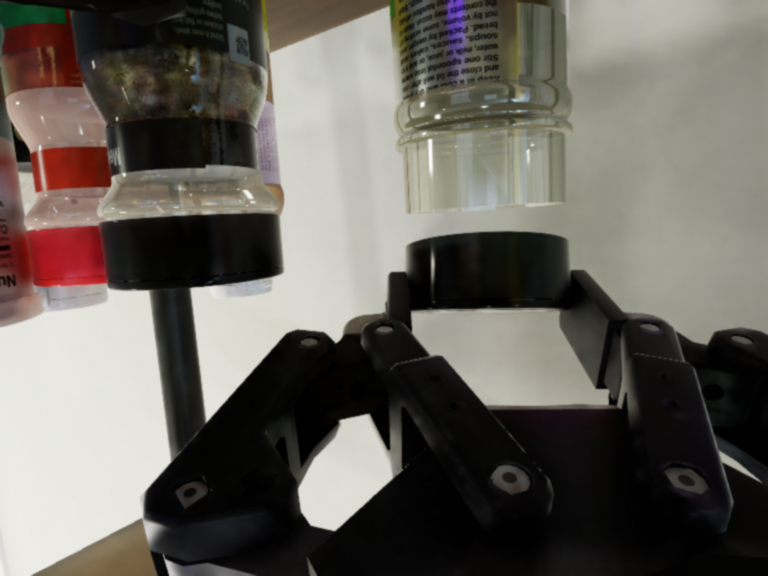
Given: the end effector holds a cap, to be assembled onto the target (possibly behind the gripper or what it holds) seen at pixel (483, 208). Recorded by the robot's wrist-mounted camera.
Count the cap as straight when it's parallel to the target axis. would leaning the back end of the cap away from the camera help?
yes
